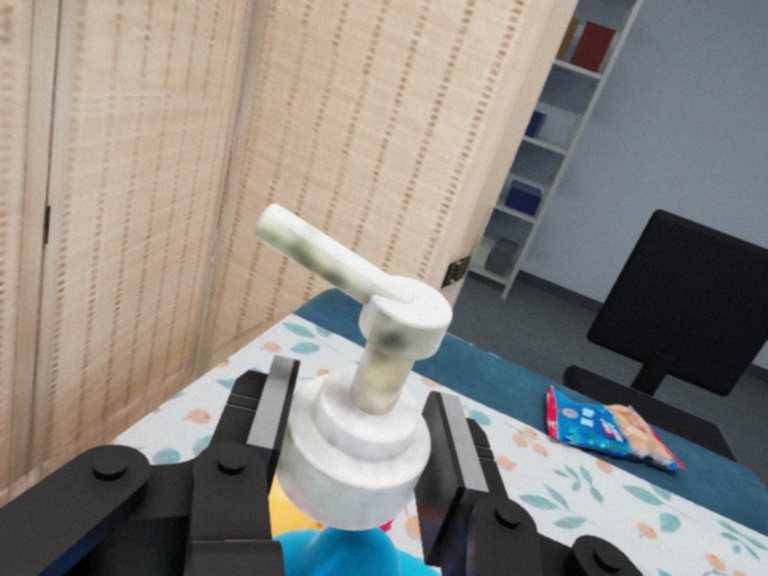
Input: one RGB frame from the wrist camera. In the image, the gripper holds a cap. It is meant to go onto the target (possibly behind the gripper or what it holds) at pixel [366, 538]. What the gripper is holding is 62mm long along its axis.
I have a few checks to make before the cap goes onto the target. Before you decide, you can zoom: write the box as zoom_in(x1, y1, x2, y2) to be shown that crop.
zoom_in(170, 266, 480, 576)
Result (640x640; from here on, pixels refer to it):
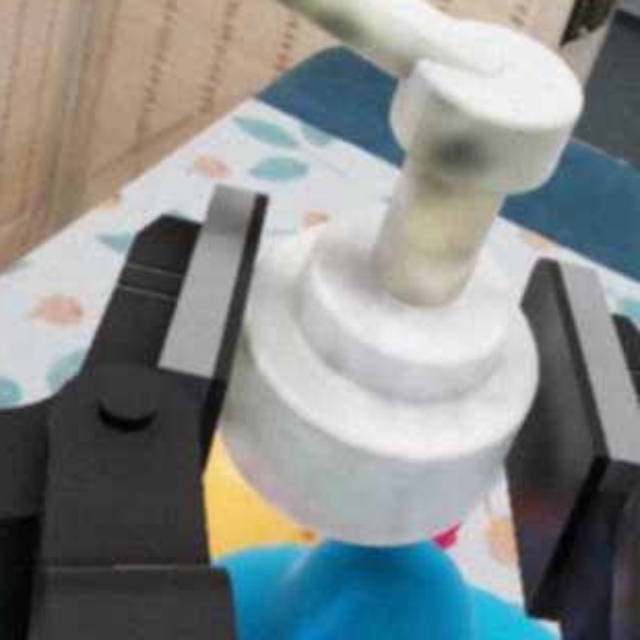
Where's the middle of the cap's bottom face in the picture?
(358, 415)
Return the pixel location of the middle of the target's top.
(405, 562)
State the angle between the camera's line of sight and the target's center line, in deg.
44°
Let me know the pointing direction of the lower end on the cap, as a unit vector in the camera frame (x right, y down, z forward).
[-0.31, 0.82, 0.49]
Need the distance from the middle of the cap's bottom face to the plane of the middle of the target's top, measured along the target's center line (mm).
33.0 mm
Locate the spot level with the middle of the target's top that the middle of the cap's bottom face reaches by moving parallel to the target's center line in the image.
(288, 598)
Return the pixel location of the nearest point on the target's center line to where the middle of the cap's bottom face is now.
(480, 390)
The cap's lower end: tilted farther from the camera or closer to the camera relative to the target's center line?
farther
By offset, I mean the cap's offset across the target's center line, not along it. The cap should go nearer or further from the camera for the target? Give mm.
Further, 14.0 mm.
